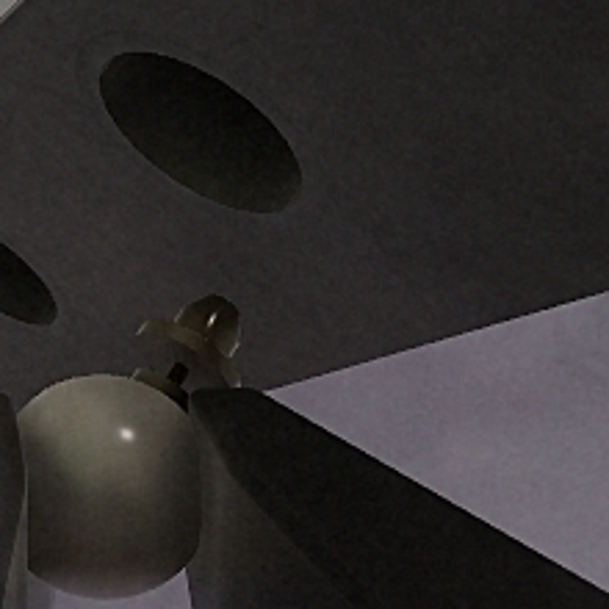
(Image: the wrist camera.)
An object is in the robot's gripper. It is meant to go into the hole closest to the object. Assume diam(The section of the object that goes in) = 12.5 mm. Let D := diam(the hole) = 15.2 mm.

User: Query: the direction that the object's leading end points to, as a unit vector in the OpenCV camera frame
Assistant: [0.58, -0.73, 0.35]
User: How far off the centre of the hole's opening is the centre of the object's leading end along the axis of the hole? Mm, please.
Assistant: 10 mm
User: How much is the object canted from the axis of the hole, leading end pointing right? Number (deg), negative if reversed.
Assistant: -0.4
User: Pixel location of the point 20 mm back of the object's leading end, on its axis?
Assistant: (46,569)
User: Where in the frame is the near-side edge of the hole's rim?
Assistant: (228,85)
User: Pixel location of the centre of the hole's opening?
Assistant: (198,134)
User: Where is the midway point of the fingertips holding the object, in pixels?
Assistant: (77,474)
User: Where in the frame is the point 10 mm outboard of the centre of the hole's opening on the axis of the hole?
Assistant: (114,249)
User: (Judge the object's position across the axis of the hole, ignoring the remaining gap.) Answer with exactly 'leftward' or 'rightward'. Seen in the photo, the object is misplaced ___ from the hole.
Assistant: rightward
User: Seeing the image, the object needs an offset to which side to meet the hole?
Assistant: The left
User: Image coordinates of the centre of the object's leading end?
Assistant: (225,304)
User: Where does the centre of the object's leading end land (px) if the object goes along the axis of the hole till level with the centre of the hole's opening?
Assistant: (303,189)
